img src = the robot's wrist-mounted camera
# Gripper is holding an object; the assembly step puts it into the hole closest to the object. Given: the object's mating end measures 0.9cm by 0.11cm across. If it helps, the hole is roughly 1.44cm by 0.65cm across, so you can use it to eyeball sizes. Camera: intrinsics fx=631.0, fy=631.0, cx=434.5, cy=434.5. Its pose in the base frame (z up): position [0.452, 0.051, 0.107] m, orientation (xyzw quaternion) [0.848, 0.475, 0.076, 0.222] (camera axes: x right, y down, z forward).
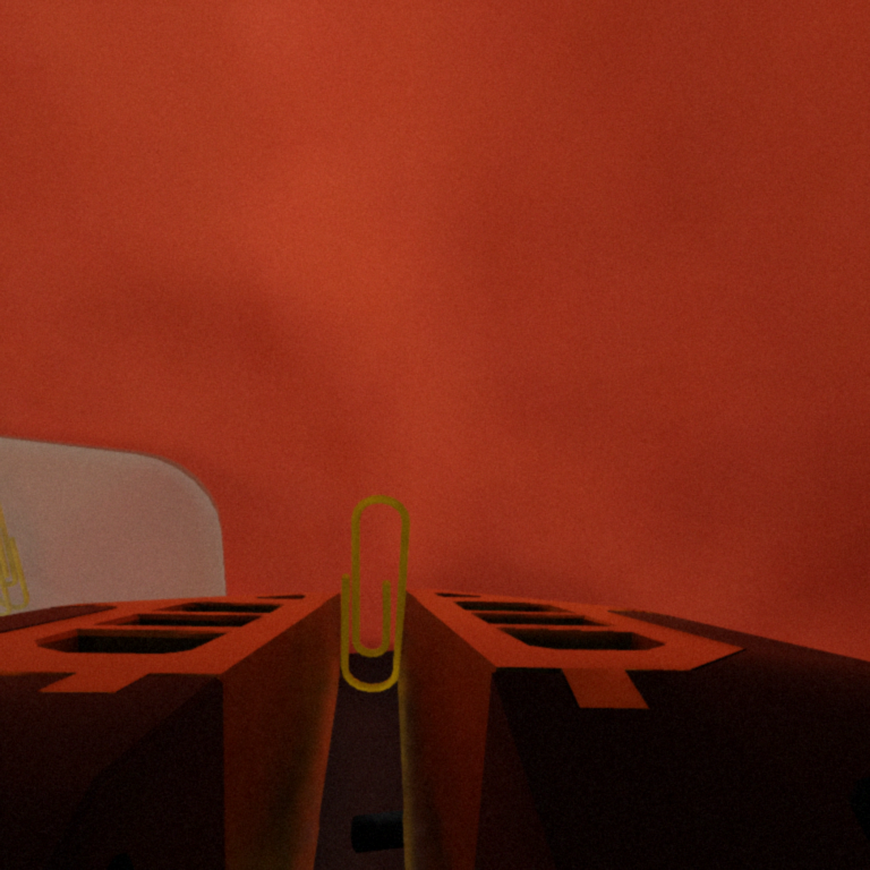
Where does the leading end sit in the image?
[370, 690]
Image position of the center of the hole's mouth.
[391, 829]
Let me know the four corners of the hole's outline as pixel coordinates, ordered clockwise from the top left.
[349, 816], [428, 807], [434, 843], [351, 853]
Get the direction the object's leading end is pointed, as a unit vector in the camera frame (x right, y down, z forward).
[-0.06, 0.90, 0.44]
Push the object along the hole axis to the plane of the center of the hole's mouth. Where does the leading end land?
[364, 827]
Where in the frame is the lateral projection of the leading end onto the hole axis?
[401, 693]
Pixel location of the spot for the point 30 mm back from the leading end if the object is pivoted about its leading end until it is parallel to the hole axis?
[376, 529]
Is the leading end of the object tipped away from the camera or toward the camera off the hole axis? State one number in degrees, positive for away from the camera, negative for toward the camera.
-1
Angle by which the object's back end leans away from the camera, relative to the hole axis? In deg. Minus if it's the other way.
1
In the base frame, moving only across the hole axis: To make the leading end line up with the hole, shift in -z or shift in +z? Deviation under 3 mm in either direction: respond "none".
none
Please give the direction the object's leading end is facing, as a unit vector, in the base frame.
[0.81, -0.59, 0.02]
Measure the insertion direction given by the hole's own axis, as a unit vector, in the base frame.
[0.80, -0.60, 0.00]
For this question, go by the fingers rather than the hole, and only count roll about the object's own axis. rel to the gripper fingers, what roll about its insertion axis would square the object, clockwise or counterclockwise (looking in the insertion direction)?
counterclockwise
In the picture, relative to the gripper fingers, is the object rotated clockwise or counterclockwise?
It's rotated clockwise.
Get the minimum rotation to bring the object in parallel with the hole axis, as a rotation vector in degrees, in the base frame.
[1, 1, -1]
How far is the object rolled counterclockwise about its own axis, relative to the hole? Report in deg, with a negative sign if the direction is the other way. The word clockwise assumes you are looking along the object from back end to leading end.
-11
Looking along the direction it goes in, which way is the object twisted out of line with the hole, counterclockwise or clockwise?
It's twisted 11° clockwise out of line.
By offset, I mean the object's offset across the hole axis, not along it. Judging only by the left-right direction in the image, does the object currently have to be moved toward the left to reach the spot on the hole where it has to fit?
No
